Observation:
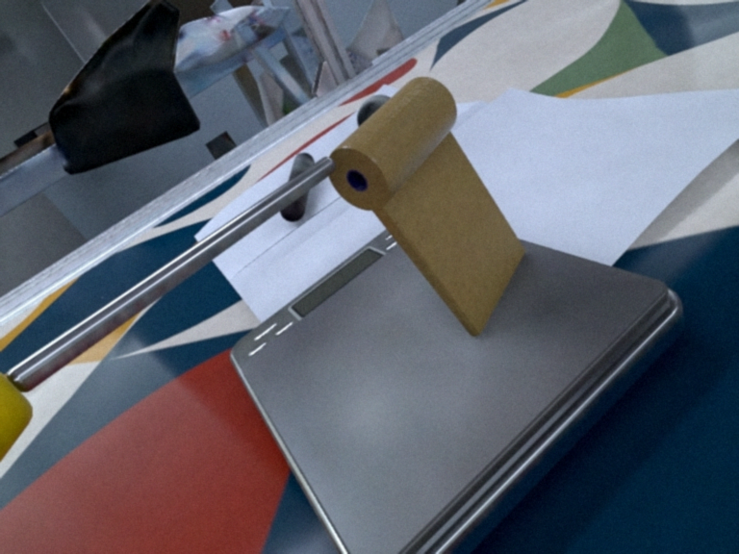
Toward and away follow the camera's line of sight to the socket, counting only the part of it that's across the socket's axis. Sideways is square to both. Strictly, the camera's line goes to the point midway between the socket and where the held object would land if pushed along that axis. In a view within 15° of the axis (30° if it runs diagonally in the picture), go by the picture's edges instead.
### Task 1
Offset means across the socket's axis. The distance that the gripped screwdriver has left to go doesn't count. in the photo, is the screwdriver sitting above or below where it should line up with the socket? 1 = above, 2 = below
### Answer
1
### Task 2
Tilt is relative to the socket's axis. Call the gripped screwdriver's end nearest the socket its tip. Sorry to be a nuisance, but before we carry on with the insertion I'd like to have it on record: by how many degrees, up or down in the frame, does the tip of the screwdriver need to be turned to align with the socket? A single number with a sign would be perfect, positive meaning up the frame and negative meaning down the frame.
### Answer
+6°
